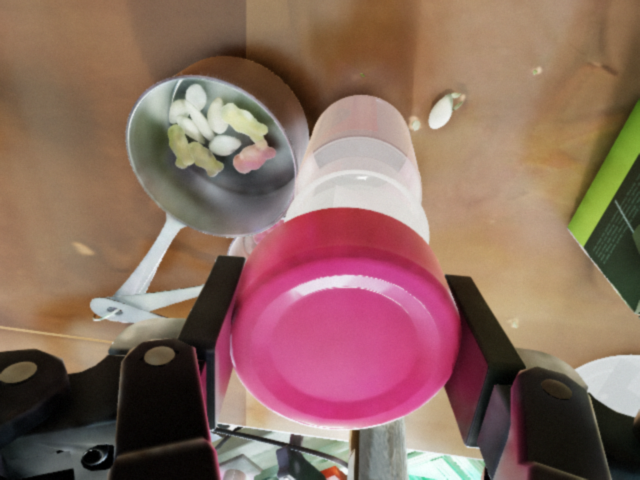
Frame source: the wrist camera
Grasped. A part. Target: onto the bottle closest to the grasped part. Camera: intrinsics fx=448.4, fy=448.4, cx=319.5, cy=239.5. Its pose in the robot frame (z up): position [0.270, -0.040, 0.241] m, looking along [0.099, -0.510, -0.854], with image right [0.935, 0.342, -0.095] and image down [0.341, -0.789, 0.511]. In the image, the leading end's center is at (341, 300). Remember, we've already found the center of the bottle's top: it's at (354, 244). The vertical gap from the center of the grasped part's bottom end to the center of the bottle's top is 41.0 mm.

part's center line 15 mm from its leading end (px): (343, 338)
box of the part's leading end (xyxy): [239, 206, 444, 375]
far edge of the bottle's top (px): (350, 300)
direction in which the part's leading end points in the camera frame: [0.01, -0.47, 0.88]
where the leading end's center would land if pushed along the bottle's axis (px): (348, 224)

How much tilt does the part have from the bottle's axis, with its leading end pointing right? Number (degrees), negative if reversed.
-5.1

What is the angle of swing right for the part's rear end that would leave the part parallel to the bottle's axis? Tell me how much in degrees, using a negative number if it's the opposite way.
-5.1

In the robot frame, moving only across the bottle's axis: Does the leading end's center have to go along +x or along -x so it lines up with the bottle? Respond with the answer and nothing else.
+x

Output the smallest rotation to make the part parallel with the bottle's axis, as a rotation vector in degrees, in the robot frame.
[4, -4, 0]

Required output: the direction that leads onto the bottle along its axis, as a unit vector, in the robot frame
[0.00, 0.00, -1.00]

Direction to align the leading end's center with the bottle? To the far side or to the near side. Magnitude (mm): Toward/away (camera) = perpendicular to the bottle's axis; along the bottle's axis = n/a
8.0 mm to the far side

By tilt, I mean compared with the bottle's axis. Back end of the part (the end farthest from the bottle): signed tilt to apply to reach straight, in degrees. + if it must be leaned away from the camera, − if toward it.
3.0°

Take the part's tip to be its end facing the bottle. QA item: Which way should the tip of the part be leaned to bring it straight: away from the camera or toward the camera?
The tip should be leaned 3.0° toward the camera.

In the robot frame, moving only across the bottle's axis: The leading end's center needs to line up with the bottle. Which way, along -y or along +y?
-y

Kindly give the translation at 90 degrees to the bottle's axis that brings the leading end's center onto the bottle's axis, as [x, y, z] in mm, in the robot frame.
[5.1, -6.7, 0.0]
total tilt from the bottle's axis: 5.9°
